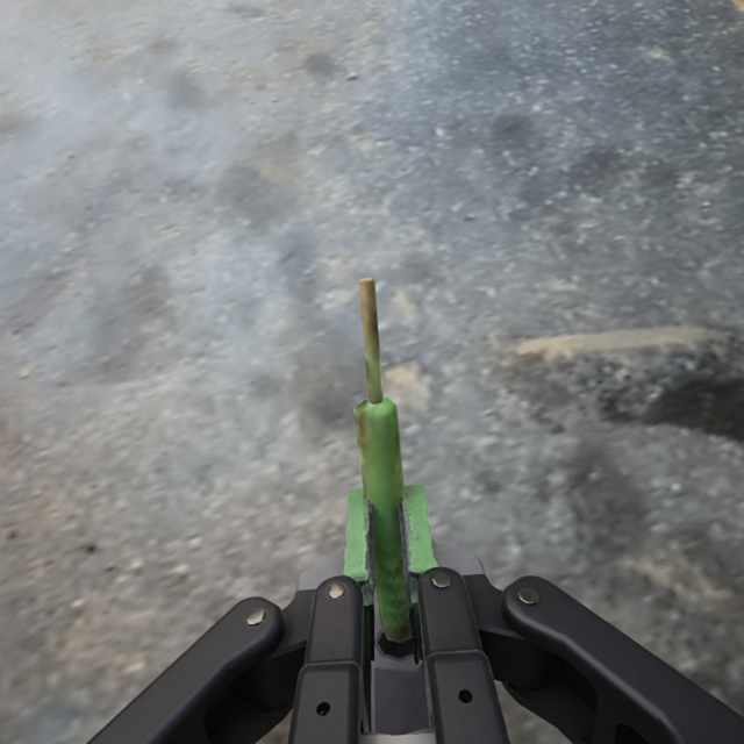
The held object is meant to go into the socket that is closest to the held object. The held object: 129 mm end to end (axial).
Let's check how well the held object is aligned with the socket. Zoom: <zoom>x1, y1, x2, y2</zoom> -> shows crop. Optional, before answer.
<zoom>300, 490, 510, 700</zoom>
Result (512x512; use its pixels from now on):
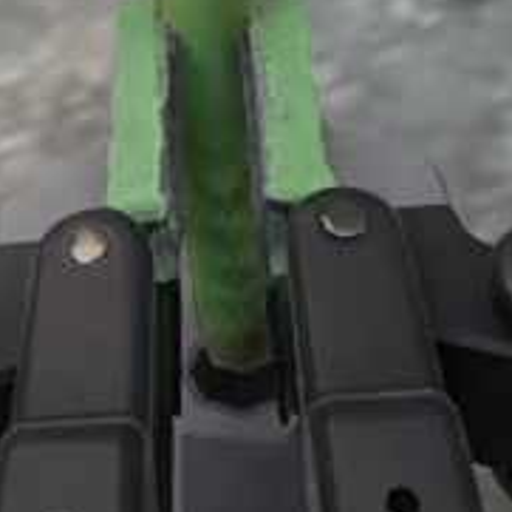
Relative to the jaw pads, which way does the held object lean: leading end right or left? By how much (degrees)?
0 degrees
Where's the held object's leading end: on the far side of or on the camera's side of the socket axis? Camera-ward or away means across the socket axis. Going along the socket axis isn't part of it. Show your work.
Leading end at (241, 340), socket at (239, 371)
Gap along the axis ≈ 2.5 mm
Pushed straight in, it lands at (241, 355)
Its miss has a component of 15.5 px away from the camera
Scale that way ≈ 4.84 px/mm
Offset = 15.5 / 4.84 = 3.2 mm
Answer: Far side
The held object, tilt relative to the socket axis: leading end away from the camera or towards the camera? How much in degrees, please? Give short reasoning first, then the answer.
If it were straight, the held object would be seen about 52° from end-on
It's seen about 40° from end-on
Its rear end leans 52 - 40 = 12° towards the camera, so its leading end points away from the camera
Answer: Away, 12 degrees
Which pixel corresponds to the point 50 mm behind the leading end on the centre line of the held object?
(213, 72)
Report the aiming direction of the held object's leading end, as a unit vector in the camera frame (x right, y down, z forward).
[0.10, 0.93, 0.36]
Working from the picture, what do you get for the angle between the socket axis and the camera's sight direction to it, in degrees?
51 degrees
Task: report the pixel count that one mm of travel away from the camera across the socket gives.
4.9
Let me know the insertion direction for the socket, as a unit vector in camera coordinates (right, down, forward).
[0.01, 0.99, 0.16]
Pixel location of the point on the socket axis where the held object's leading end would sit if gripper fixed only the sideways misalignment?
(239, 356)
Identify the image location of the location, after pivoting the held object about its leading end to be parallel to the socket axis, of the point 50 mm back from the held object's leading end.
(240, 28)
